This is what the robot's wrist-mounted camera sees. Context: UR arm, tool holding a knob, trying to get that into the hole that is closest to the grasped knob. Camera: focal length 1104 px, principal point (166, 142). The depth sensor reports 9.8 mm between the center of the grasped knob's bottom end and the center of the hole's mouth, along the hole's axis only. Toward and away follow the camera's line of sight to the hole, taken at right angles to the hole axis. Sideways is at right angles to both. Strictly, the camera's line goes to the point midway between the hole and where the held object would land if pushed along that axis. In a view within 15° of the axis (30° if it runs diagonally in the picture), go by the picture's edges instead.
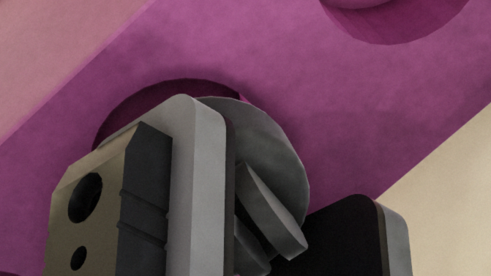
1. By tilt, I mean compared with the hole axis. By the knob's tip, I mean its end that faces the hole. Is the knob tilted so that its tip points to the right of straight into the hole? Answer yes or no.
yes

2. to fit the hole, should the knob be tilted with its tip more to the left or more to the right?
left

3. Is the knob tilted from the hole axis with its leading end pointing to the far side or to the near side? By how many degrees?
1° to the near side

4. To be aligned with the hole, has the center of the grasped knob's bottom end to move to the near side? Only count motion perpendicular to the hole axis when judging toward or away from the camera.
no
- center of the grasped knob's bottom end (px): (203, 171)
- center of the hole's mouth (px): (180, 157)
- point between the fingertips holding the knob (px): (248, 223)
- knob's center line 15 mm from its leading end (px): (233, 238)
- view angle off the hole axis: 39°
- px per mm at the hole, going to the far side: 5.0
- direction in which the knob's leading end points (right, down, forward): [-0.25, -0.58, 0.78]
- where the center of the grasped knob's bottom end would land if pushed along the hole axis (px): (182, 134)
